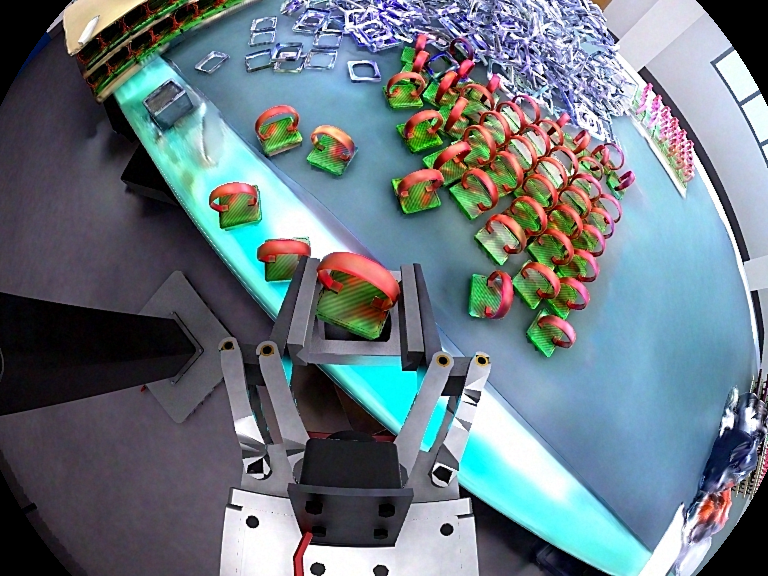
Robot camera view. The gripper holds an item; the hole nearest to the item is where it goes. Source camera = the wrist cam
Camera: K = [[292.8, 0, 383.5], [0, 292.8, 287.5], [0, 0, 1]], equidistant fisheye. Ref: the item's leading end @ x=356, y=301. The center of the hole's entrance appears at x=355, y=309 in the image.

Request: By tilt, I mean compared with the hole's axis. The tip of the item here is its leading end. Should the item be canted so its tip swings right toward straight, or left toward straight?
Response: Right

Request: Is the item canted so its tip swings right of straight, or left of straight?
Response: Left

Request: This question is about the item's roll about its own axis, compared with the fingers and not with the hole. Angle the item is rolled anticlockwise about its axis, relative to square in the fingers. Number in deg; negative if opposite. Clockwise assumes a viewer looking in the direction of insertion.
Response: -19

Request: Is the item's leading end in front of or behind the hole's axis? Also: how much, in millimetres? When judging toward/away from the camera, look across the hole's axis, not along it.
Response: Behind, 3.1 mm

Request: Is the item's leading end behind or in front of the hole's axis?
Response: Behind
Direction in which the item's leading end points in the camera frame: [-0.11, 0.43, 0.89]
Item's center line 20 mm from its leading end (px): x=356, y=288
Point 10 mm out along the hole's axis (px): x=354, y=304

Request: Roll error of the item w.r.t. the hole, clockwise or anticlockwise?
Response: Clockwise

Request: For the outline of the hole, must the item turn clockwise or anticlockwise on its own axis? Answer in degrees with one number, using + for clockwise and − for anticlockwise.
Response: -20
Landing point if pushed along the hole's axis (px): x=356, y=305
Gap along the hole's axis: 5.6 mm
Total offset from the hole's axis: 3.3 mm
